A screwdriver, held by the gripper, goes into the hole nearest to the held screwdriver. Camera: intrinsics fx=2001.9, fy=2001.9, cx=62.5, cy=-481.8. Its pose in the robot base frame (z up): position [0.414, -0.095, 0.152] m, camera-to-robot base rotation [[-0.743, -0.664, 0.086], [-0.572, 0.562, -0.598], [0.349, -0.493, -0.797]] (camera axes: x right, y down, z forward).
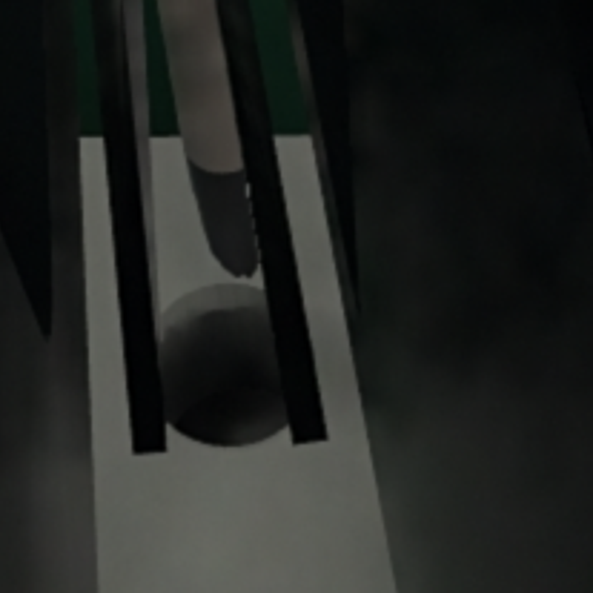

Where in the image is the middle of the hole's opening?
[228, 362]
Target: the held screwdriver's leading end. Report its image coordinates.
[243, 271]
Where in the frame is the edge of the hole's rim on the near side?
[239, 447]
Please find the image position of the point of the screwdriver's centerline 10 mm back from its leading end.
[229, 176]
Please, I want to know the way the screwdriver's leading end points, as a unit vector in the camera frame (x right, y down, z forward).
[0.14, 0.79, 0.60]
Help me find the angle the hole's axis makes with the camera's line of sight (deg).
29.0°
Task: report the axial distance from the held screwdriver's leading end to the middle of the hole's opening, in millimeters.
4.4 mm
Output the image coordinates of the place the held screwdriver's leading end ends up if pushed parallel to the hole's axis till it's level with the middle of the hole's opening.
[248, 308]
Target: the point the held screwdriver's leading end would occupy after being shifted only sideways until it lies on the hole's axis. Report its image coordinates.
[222, 324]
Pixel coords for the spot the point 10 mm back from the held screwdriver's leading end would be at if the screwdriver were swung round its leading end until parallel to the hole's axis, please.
[231, 178]
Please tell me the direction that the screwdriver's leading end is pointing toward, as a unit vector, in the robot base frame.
[-0.58, 0.01, -0.82]
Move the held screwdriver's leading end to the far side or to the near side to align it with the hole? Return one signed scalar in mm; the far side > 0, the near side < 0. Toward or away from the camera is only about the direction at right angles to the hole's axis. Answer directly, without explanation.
-3.4
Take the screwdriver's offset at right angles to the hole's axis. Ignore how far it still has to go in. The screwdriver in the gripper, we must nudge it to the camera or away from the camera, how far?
To the camera, 3.4 mm.
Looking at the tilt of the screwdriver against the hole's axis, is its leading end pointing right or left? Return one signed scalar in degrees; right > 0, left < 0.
0.6
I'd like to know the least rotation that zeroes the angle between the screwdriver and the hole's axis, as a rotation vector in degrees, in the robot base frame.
[0, -1, 0]
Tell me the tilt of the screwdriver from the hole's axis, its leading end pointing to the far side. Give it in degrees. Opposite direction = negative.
-0.9
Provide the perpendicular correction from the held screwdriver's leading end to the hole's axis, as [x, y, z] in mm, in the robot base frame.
[-0.6, 3.7, 0.4]
